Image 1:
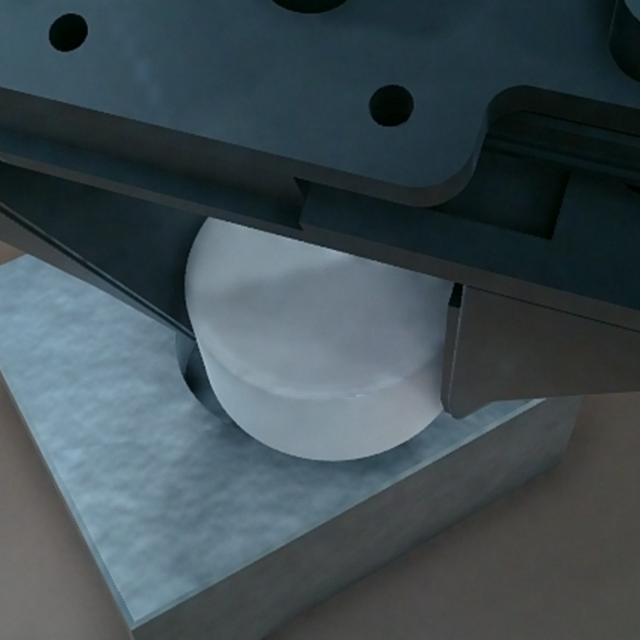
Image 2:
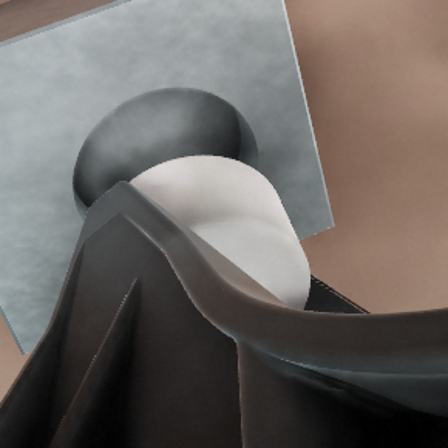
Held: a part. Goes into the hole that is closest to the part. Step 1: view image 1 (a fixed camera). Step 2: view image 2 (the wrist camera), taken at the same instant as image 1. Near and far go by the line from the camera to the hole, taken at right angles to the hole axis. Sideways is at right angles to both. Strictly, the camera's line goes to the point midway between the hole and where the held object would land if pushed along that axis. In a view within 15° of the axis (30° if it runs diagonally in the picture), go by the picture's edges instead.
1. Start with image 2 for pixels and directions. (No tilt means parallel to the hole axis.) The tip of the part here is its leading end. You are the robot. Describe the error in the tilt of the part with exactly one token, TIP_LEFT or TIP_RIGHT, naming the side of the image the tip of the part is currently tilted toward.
TIP_RIGHT
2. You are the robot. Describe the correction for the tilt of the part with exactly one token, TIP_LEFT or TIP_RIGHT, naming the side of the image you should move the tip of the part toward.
TIP_LEFT
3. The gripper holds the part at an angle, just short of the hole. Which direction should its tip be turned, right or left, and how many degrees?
Left, 7 degrees
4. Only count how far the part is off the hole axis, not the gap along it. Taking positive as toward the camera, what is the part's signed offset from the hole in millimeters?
-9 mm
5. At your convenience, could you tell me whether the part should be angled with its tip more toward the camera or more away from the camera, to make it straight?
Away
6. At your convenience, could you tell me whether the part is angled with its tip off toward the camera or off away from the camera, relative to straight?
Toward
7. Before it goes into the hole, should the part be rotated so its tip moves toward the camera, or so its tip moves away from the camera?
It should be rotated so its tip moves away from the camera.
